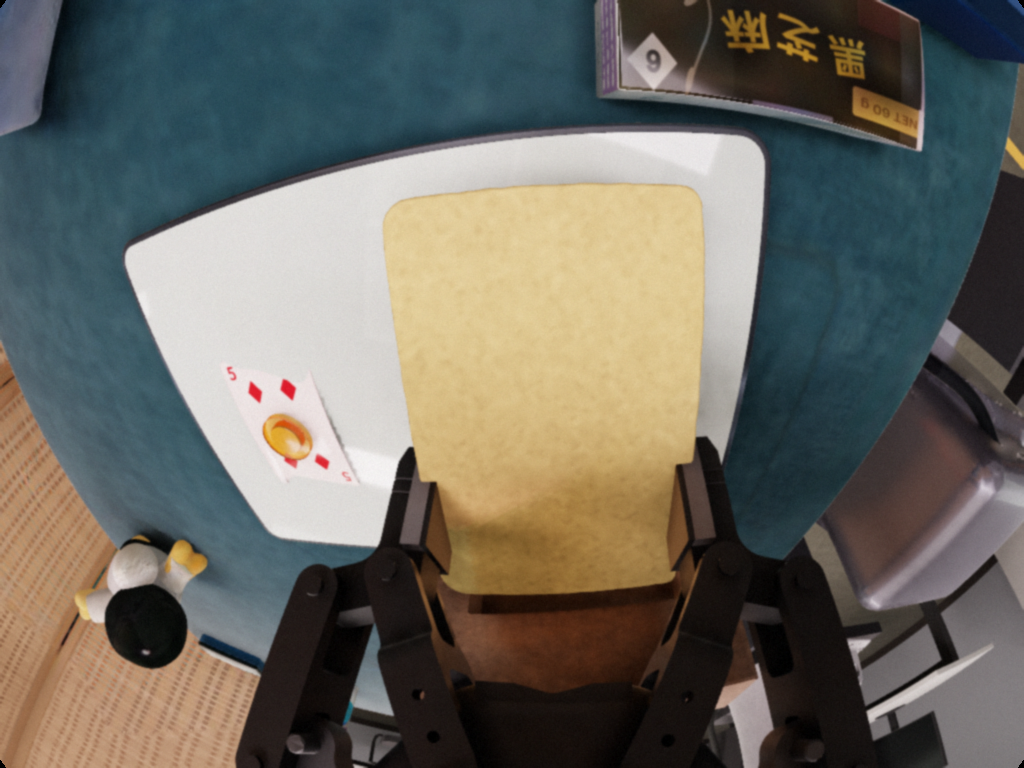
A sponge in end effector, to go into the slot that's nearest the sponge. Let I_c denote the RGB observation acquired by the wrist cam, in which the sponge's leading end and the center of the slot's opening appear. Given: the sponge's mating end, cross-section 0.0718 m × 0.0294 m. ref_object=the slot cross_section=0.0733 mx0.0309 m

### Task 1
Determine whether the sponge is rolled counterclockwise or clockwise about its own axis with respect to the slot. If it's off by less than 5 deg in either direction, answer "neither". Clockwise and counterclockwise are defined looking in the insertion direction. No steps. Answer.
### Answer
neither
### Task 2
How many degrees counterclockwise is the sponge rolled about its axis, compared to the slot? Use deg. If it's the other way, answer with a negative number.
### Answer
-1
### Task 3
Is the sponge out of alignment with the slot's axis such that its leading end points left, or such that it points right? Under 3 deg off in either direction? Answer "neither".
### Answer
neither
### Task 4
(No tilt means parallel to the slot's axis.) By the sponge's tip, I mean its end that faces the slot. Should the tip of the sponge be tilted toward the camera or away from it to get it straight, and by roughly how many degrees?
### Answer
Away from the camera, 12°
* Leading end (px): [561, 561]
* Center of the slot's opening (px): [579, 569]
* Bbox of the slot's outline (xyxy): [467, 522, 695, 614]
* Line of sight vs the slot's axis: 31 deg
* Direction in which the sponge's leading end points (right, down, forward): [0.08, 0.92, 0.37]
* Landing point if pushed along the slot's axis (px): [562, 569]
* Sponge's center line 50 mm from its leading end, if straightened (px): [556, 451]
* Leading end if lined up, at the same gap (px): [579, 561]
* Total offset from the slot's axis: 0.58 cm
